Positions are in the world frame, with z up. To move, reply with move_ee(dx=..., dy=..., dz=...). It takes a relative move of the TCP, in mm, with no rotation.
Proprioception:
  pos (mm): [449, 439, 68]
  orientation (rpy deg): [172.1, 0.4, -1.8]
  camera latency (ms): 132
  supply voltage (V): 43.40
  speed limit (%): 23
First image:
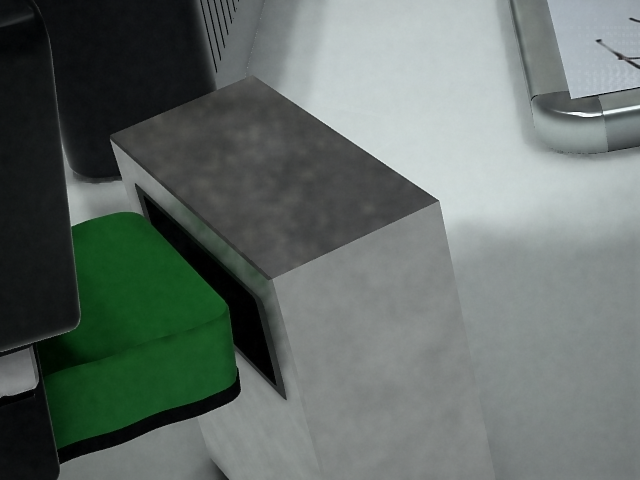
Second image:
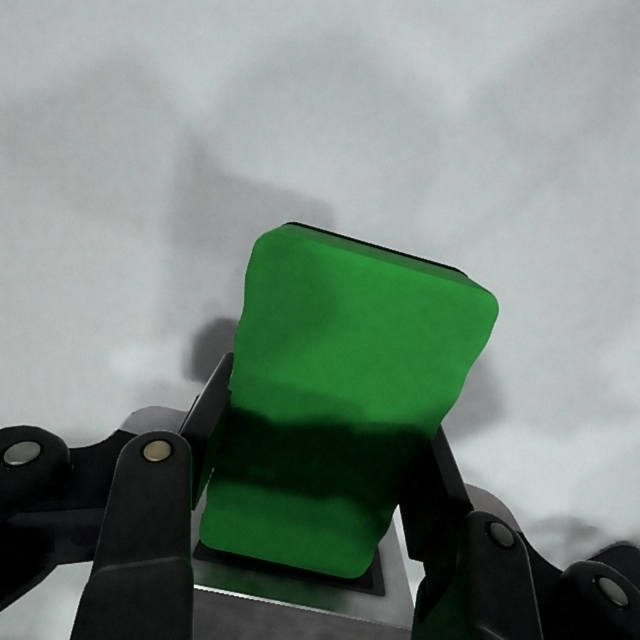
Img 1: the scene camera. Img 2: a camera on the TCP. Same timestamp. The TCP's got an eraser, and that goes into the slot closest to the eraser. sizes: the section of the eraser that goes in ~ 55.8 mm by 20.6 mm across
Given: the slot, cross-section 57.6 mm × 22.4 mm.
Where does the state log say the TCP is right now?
[449, 439, 68]
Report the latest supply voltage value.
43.40 V
